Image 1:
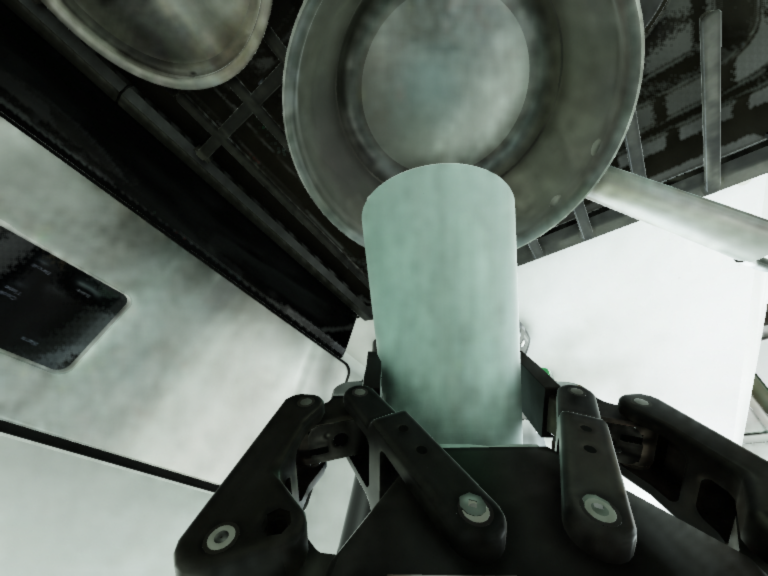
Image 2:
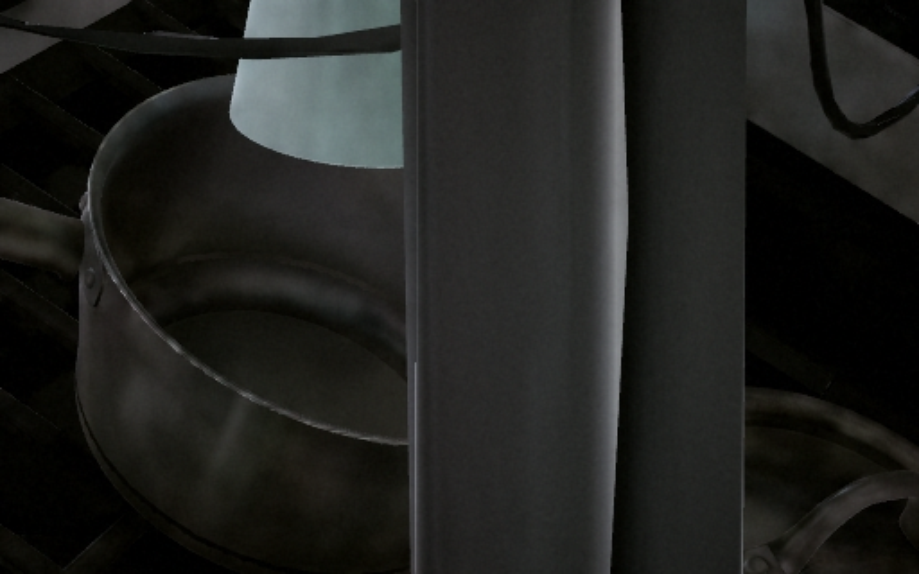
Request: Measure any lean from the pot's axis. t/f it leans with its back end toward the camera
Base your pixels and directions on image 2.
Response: false

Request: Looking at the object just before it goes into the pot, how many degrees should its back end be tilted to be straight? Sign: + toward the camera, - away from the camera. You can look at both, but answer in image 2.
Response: +13°

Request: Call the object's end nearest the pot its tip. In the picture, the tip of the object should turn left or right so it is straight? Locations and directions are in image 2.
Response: left

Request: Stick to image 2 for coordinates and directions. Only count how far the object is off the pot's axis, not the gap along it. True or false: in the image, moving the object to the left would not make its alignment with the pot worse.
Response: False

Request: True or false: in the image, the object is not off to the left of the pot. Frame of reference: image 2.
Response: False

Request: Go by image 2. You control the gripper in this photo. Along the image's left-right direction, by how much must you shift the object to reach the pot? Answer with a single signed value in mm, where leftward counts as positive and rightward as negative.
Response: -16.7 mm

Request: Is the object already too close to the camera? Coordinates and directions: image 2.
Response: No

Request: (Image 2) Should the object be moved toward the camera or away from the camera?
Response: toward the camera
